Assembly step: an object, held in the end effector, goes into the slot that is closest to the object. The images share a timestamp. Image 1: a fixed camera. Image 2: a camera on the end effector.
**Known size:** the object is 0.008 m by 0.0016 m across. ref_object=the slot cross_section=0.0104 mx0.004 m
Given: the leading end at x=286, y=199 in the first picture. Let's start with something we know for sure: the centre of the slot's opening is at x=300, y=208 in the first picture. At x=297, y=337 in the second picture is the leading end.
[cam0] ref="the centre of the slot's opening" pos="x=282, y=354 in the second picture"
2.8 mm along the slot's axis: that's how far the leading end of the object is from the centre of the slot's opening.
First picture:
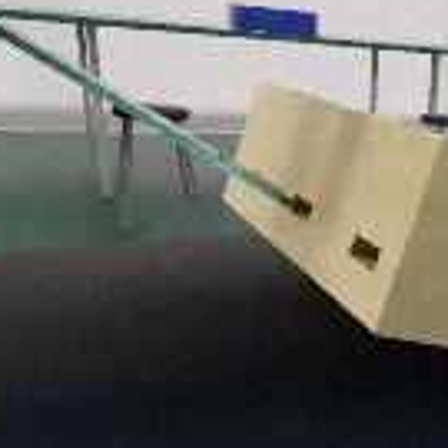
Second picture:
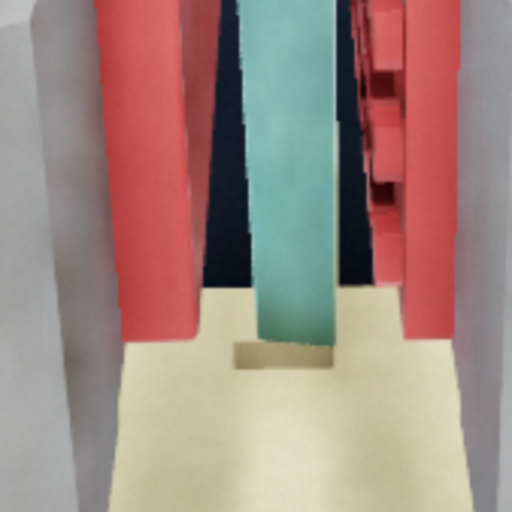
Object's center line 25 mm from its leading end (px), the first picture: x=171, y=130
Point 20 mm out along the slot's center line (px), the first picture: x=201, y=180
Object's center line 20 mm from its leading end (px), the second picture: x=293, y=211
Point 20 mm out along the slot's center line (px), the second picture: x=276, y=192
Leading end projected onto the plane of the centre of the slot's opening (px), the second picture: x=297, y=359
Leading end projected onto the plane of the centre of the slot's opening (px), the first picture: x=299, y=203
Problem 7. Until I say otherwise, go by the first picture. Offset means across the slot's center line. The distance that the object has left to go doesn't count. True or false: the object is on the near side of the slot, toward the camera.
False
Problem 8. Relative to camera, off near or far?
Far
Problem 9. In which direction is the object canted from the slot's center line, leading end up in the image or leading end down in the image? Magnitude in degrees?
Down, 15°
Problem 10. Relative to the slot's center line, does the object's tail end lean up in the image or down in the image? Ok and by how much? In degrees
Up, 15°
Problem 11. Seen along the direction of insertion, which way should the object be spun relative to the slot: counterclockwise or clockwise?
It should be spun counterclockwise.
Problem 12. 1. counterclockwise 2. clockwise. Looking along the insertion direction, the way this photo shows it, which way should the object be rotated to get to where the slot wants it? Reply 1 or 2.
1
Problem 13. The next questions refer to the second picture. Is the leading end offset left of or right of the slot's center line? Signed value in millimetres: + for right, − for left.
+2
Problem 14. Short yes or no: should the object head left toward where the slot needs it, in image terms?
Yes
